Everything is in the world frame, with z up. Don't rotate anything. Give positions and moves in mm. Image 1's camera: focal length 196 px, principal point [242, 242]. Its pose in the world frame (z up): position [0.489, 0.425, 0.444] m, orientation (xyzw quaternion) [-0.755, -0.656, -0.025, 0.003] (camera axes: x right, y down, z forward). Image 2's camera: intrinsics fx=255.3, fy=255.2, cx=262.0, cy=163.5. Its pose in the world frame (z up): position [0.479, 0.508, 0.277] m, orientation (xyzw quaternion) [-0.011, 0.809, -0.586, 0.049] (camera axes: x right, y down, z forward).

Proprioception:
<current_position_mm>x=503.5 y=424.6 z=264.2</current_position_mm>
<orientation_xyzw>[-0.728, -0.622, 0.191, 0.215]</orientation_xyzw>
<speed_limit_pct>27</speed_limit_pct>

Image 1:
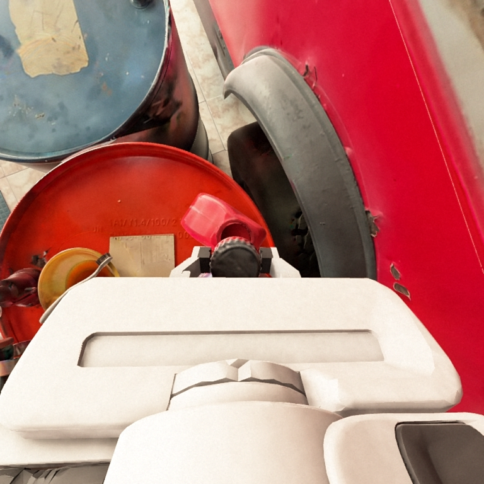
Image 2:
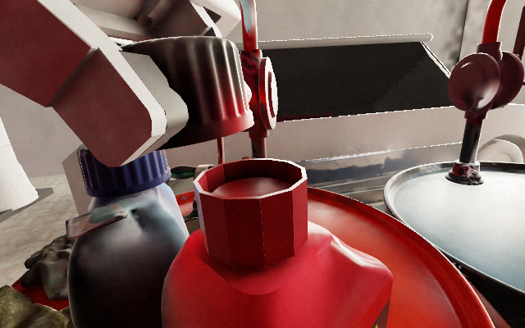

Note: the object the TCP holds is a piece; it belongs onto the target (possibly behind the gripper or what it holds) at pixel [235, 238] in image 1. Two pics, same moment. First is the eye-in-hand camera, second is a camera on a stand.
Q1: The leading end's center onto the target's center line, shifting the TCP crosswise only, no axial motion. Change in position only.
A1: x=-20.2 y=2.8 z=0.0
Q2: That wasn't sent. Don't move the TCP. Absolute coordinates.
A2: x=503.5 y=424.6 z=264.2
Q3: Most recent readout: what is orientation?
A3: [-0.728, -0.622, 0.191, 0.215]
